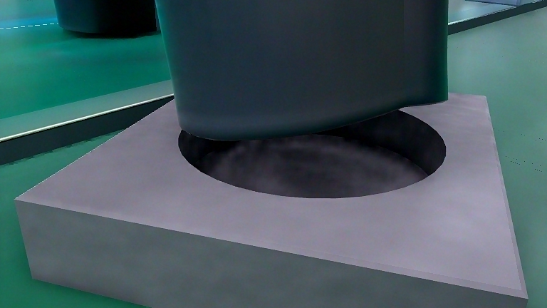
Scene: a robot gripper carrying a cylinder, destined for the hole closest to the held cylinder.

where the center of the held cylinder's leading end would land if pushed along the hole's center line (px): (309, 133)
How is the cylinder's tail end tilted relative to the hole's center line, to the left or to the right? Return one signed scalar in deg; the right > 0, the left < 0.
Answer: -7.7
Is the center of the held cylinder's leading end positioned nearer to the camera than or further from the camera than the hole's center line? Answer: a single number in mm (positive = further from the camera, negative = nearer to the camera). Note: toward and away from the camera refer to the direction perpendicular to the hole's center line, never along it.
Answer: 1
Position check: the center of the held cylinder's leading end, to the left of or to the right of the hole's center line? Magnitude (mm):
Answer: 0 mm
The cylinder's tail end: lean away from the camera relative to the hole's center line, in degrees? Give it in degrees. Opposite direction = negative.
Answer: 8.6
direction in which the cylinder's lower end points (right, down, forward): [0.11, 0.96, 0.26]
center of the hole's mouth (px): (310, 134)
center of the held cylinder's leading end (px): (310, 110)
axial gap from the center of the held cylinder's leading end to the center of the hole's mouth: 7 mm
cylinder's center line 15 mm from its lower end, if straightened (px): (313, 54)
